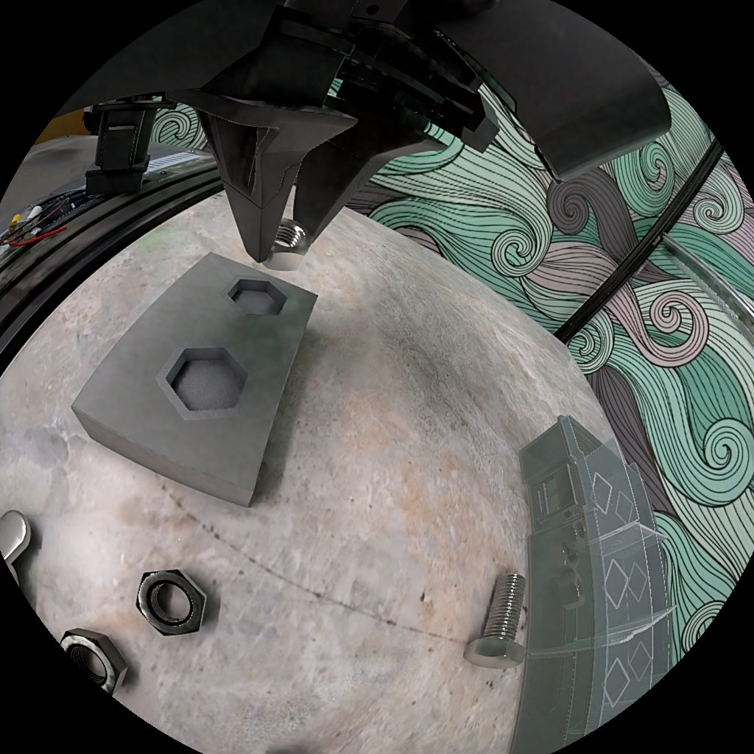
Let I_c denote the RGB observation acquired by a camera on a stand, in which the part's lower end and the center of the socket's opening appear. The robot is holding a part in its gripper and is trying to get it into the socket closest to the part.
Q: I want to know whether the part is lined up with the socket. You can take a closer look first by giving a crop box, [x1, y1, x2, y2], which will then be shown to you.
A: [190, 210, 320, 340]
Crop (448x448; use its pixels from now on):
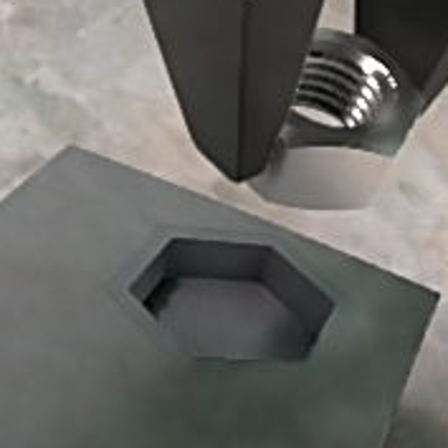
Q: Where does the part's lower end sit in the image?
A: [304, 148]
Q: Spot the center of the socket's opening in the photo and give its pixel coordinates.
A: [234, 295]
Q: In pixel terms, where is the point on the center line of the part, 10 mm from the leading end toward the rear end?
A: [327, 95]
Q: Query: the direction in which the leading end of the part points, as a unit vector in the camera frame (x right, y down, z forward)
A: [-0.53, 0.37, 0.76]
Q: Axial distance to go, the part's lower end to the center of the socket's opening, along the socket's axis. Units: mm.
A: 23.5 mm
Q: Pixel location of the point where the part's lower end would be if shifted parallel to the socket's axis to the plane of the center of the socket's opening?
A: [259, 283]
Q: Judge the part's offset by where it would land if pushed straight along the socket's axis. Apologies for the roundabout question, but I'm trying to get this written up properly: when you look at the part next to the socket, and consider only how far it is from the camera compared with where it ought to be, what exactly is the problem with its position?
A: It's too far from the camera
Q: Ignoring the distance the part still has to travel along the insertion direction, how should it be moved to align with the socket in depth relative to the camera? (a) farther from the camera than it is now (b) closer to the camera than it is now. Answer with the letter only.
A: b
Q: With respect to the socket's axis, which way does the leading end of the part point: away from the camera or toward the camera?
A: away
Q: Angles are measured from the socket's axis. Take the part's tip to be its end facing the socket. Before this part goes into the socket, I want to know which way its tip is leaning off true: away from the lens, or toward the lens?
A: Away from the lens
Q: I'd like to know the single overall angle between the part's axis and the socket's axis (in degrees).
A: 15°
